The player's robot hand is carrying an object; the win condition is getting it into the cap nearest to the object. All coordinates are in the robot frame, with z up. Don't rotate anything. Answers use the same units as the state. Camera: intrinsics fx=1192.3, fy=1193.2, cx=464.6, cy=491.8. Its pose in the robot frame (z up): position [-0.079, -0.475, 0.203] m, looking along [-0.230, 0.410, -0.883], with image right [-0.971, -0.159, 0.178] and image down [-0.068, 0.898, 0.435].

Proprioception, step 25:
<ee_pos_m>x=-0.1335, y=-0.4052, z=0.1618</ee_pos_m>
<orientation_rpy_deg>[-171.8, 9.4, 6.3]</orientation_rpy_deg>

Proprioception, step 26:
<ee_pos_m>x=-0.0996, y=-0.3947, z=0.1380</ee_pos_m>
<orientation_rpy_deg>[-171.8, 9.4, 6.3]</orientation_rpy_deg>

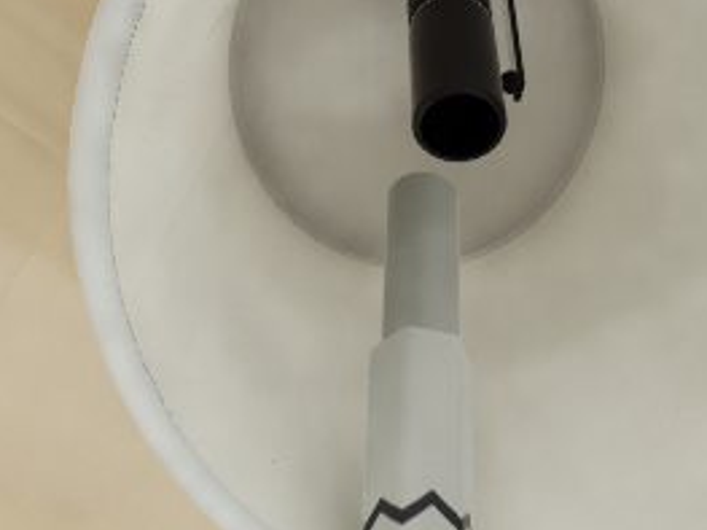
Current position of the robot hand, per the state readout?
x=-0.0996, y=-0.3947, z=0.1380
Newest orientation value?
[-171.8, 9.4, 6.3]
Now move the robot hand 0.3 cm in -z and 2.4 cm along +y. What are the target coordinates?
x=-0.0996, y=-0.3707, z=0.1350
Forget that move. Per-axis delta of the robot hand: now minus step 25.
x=0.0339, y=0.0105, z=-0.0238
